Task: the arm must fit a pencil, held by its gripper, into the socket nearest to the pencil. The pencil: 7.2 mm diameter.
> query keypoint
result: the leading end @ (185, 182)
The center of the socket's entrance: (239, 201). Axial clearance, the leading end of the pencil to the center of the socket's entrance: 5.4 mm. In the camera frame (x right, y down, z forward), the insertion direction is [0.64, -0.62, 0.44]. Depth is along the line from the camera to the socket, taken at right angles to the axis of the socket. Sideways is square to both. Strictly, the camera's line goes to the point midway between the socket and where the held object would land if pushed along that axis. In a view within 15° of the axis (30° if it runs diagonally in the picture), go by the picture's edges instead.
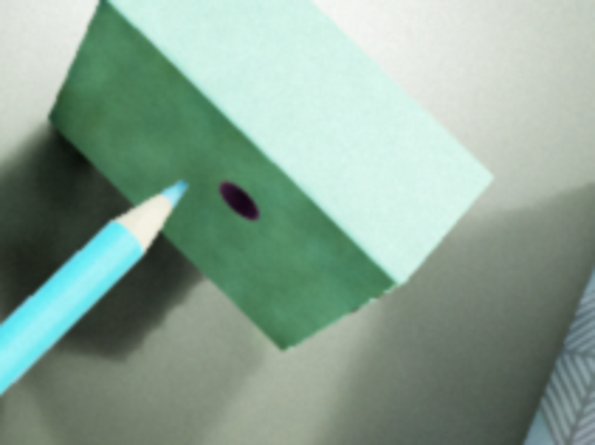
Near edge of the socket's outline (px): (246, 194)
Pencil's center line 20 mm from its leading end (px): (101, 262)
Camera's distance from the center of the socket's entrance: 20.4 cm
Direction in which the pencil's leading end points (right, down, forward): [0.63, -0.60, 0.49]
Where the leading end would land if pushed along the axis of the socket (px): (207, 161)
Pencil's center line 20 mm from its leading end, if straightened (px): (100, 265)
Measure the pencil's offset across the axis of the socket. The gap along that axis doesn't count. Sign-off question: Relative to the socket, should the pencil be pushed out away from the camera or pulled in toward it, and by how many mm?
Out away from the camera, 2.3 mm
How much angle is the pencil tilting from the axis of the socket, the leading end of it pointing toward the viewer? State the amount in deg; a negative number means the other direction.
-3
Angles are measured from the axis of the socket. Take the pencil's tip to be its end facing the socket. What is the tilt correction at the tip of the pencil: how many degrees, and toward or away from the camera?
3° toward the camera
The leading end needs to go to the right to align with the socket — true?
Yes
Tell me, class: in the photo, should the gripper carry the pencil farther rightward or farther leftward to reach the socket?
It should carry it farther rightward.
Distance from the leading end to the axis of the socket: 8.6 mm
